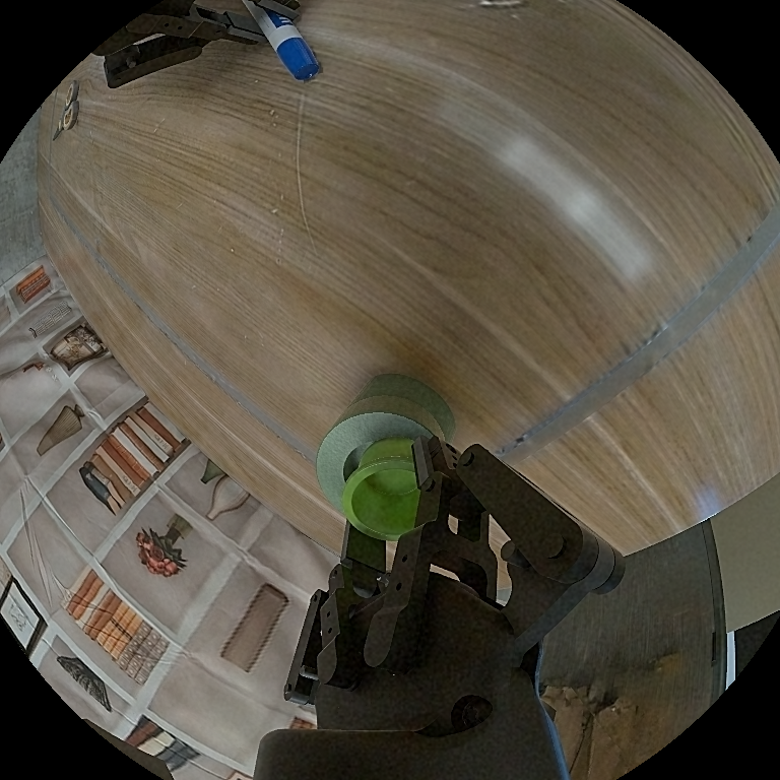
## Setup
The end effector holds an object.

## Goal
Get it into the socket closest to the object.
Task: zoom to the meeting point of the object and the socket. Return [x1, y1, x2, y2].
[330, 390, 520, 580]
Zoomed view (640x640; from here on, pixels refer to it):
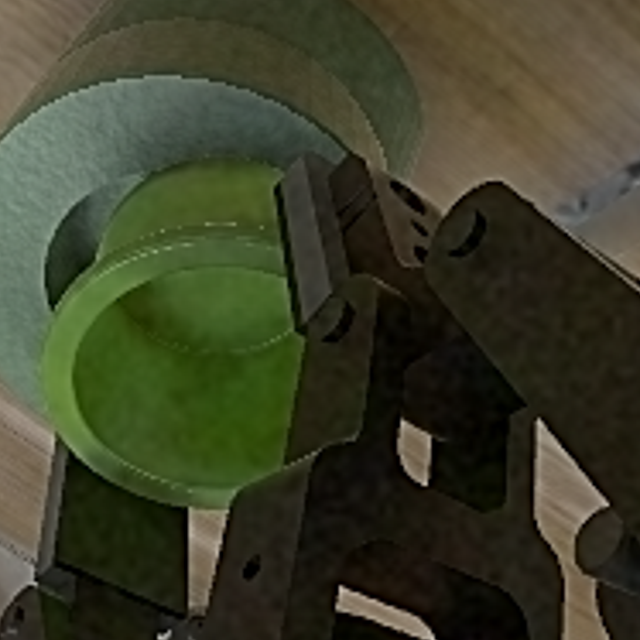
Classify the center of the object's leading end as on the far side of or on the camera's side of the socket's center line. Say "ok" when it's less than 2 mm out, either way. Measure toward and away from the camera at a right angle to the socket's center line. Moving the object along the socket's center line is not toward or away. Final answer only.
camera's side
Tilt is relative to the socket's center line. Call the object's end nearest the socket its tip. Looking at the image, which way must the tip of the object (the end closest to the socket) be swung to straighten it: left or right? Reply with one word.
right
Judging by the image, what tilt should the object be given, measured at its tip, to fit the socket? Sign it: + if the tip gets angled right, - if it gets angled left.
5°
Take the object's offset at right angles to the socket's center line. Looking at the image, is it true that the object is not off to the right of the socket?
No
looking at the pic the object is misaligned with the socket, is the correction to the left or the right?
to the left
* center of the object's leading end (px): (219, 259)
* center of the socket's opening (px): (172, 290)
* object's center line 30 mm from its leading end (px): (219, 368)
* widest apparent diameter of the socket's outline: 262 px
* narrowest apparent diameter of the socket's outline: 222 px
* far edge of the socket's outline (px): (152, 392)
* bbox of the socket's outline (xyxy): [45, 171, 304, 395]
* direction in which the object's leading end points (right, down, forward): [0.01, -0.32, 0.95]
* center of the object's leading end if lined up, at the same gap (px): (169, 303)
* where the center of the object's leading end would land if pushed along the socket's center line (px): (221, 245)
